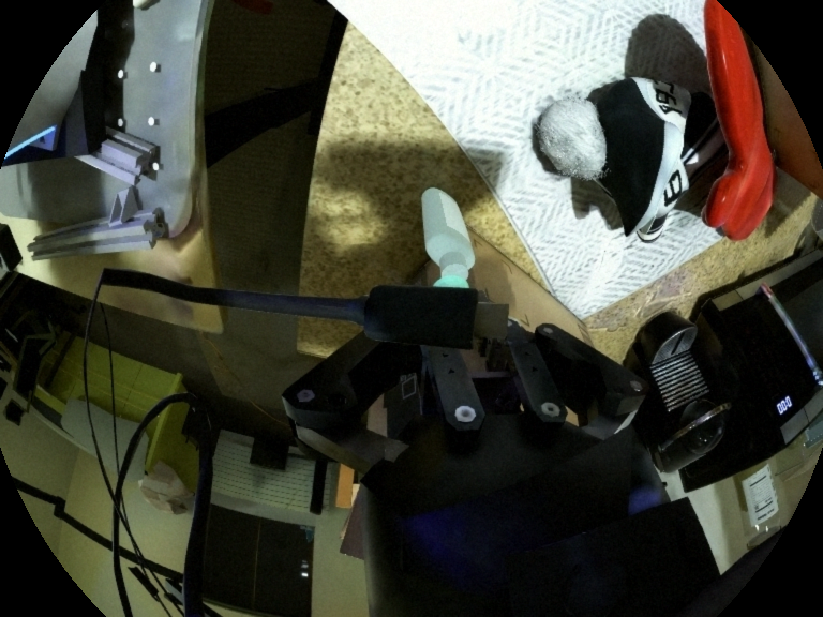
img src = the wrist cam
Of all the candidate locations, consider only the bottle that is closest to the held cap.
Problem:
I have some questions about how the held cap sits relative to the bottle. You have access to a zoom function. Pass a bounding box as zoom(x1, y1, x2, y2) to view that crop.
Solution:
zoom(400, 220, 510, 330)
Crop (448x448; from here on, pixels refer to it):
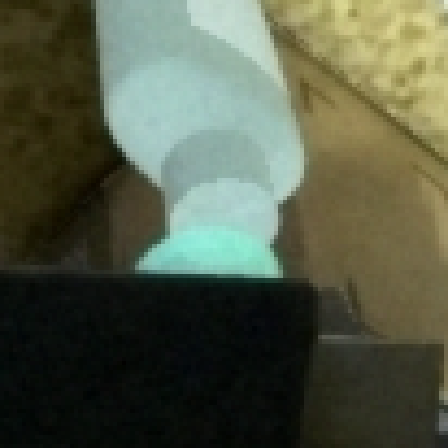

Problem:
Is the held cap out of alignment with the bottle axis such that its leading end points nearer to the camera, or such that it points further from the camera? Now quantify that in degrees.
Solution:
nearer, 1°

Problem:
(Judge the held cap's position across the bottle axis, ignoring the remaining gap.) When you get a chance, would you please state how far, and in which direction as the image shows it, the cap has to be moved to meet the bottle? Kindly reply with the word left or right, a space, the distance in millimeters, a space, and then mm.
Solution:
right 4 mm

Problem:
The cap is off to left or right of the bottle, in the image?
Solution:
Left

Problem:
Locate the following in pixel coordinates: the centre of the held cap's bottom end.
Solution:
(206, 283)

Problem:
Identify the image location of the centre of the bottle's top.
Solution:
(224, 223)

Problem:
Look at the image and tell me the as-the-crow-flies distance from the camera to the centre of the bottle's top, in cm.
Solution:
19.0 cm

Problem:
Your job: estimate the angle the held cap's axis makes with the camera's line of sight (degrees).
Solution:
44°

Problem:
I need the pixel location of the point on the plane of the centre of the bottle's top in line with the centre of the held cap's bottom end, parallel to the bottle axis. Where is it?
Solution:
(197, 228)

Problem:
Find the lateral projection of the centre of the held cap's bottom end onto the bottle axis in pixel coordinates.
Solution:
(234, 279)
